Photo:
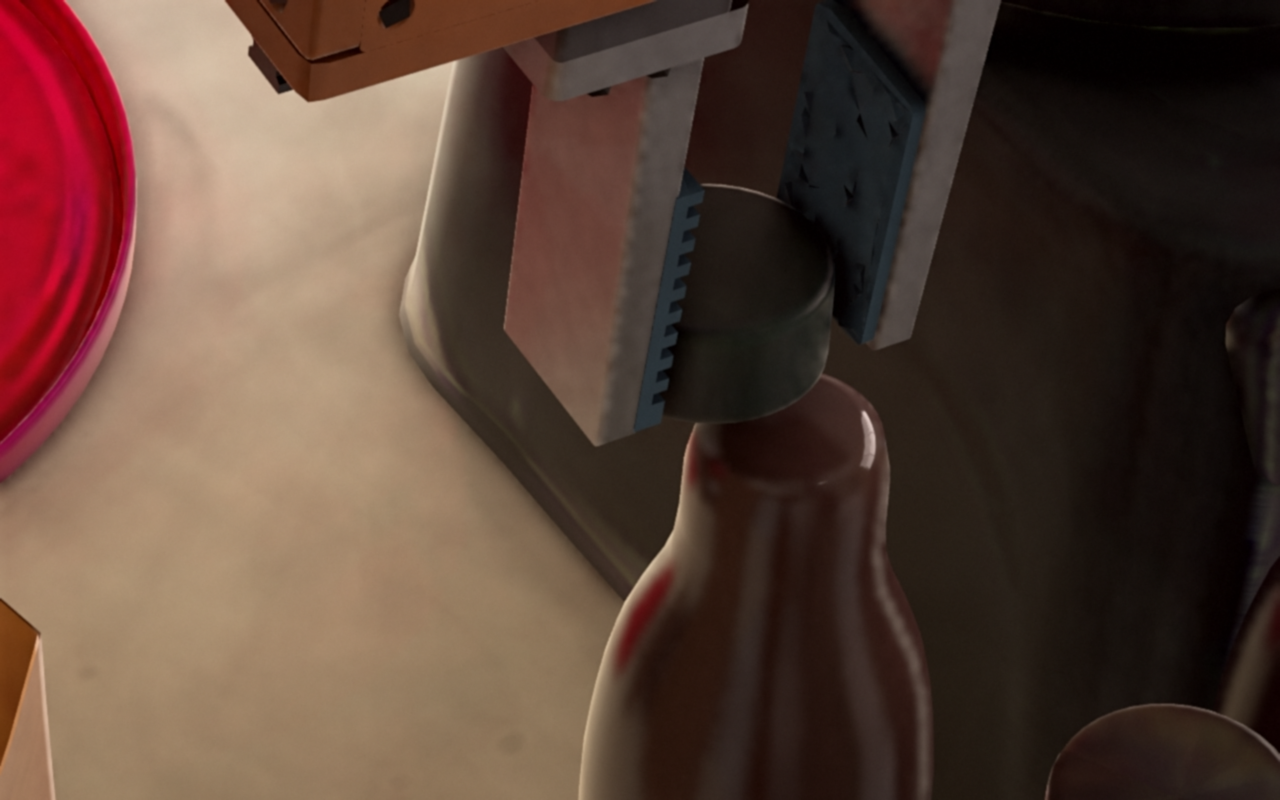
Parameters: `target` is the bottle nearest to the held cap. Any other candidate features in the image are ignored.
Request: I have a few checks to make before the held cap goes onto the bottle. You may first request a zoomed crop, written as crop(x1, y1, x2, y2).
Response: crop(320, 40, 940, 660)
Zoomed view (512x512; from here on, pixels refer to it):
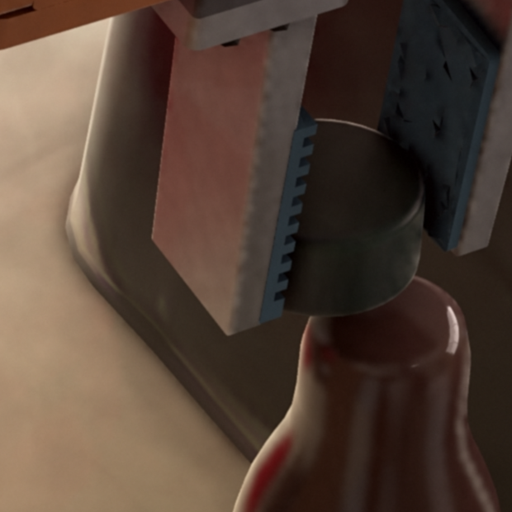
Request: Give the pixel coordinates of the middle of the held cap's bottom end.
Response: [318, 253]
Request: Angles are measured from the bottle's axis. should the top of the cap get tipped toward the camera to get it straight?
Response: yes
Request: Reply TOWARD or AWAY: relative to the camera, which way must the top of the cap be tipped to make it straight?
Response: TOWARD
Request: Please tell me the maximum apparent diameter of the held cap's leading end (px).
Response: 202 px
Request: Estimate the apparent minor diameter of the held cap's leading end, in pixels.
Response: 128 px
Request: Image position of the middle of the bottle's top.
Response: [389, 316]
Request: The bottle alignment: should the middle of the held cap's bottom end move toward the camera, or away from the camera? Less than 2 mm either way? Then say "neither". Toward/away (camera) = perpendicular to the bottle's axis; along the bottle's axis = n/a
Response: neither
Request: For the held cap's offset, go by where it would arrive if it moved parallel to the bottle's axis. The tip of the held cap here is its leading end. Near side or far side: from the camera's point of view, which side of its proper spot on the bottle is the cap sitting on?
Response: Near side
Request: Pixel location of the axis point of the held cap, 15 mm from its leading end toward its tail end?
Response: [323, 178]
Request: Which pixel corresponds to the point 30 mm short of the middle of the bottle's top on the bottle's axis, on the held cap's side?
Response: [402, 179]
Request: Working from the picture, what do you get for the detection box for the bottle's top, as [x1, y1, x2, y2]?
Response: [322, 269, 456, 365]
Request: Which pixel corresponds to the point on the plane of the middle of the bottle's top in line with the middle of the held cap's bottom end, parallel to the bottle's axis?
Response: [313, 314]
